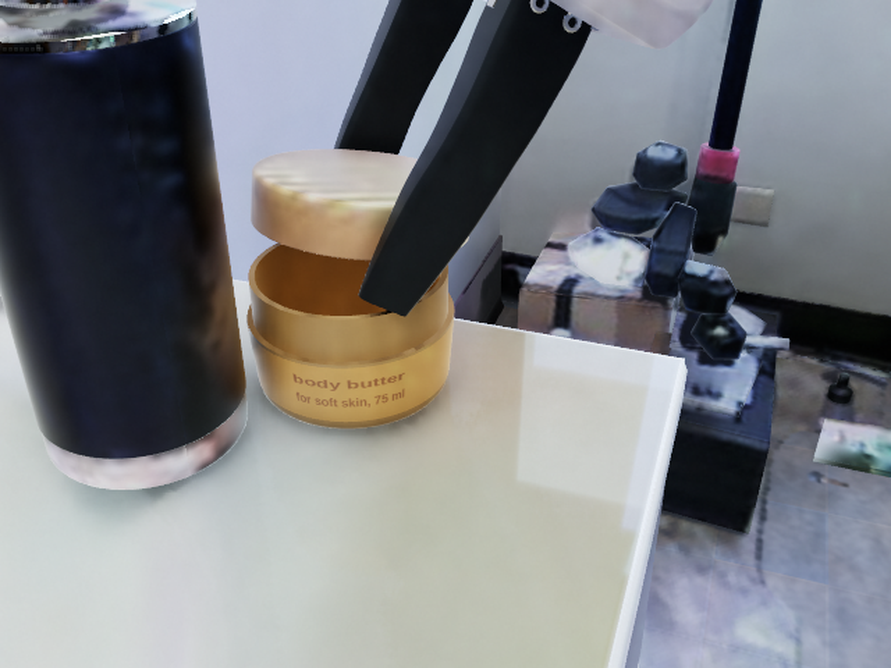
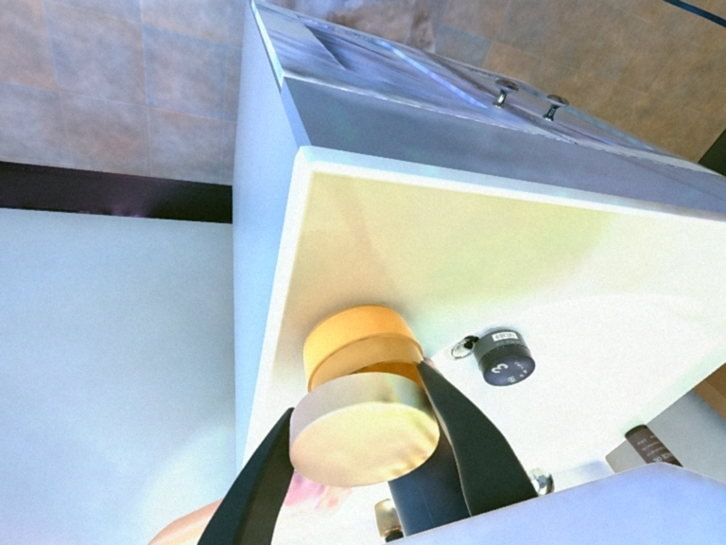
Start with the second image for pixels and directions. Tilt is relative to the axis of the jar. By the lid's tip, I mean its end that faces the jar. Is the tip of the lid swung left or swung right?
It's swung right.

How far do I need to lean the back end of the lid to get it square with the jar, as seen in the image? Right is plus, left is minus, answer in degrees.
7.7°

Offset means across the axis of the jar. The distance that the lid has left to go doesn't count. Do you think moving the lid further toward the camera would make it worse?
Yes

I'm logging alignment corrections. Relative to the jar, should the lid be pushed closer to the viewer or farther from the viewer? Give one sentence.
It should be pushed farther from the viewer.

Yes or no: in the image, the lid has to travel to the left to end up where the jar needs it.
No

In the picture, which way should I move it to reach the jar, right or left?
right

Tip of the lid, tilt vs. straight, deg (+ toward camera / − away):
-7.0°

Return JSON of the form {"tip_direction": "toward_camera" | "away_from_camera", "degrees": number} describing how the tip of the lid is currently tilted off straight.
{"tip_direction": "away_from_camera", "degrees": 7.0}
